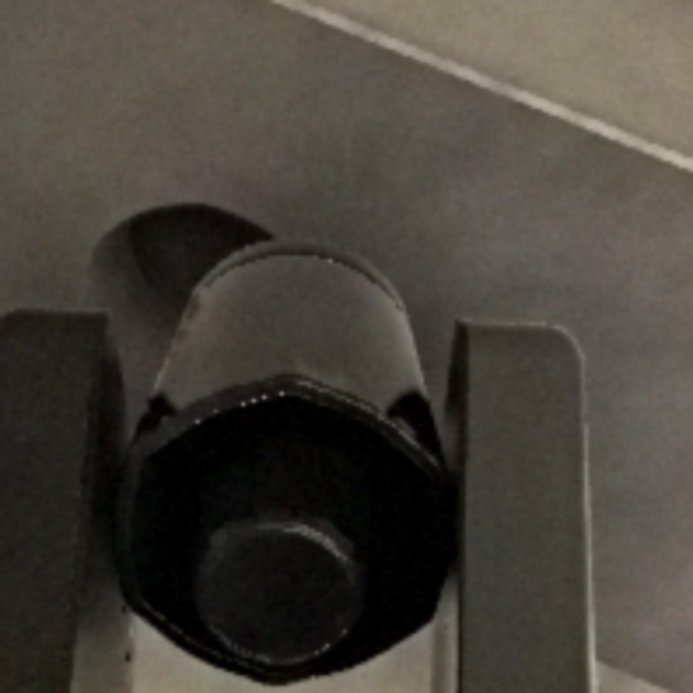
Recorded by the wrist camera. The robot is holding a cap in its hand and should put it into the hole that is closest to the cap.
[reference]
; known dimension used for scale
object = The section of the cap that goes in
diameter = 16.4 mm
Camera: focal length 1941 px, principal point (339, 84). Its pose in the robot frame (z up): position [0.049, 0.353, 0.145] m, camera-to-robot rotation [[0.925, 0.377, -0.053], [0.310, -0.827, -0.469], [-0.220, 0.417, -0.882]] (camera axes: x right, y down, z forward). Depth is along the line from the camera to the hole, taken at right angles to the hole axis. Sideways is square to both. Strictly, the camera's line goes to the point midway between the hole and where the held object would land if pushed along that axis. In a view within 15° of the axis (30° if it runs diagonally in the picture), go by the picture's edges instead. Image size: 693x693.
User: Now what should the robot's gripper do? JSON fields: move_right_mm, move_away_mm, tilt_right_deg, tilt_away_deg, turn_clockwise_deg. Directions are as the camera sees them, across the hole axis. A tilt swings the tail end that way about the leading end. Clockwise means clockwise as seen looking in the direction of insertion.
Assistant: {"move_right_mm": -6.4, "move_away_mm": 9.4, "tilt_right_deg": -9, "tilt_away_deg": 10, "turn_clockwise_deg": 0}

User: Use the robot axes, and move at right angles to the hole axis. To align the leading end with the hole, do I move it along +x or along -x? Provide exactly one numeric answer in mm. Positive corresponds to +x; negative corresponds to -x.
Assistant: -7.2

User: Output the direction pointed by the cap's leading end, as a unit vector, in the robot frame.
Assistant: [-0.17, -0.16, -0.97]

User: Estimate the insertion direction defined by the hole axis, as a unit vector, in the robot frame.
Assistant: [0.00, 0.00, -1.00]

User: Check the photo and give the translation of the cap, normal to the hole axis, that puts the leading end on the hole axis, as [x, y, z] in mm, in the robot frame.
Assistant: [-7.2, -8.9, 0.0]

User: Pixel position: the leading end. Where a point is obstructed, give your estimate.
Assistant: (295, 342)

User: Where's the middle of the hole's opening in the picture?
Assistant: (202, 314)

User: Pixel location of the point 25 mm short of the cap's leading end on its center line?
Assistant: (280, 562)

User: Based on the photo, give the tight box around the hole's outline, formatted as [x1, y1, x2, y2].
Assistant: [84, 204, 324, 419]

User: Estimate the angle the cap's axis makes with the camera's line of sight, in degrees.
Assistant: 27°

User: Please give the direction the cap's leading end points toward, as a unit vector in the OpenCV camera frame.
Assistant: [0.01, -0.33, 0.94]

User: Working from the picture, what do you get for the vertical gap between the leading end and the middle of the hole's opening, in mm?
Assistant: 11.2 mm

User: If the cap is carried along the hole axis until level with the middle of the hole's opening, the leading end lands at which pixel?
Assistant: (334, 255)
